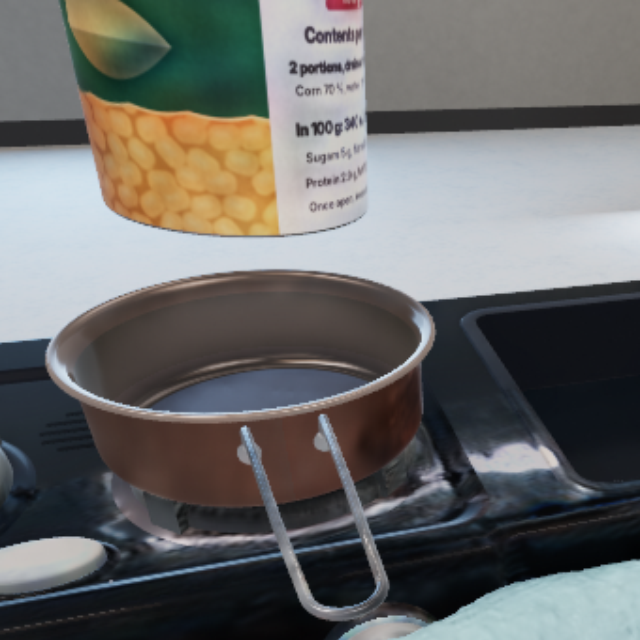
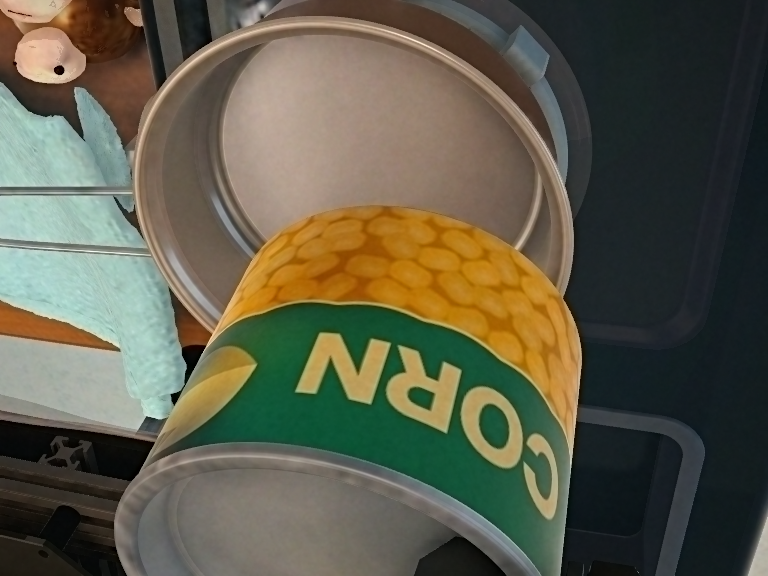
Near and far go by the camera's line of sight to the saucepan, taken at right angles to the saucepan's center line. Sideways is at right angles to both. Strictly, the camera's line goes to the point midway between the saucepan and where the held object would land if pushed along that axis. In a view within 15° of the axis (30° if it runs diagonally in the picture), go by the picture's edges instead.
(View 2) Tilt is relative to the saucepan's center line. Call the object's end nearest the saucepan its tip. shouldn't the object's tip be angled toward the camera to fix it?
no
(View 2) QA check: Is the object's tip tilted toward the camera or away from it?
The tip is tilted 4.2° toward the camera.
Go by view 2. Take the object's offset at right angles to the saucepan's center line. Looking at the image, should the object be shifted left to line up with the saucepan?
Yes
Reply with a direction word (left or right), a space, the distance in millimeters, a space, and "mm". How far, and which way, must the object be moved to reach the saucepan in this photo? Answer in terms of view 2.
left 19.4 mm
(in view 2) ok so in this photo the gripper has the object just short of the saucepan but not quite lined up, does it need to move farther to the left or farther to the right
farther to the left
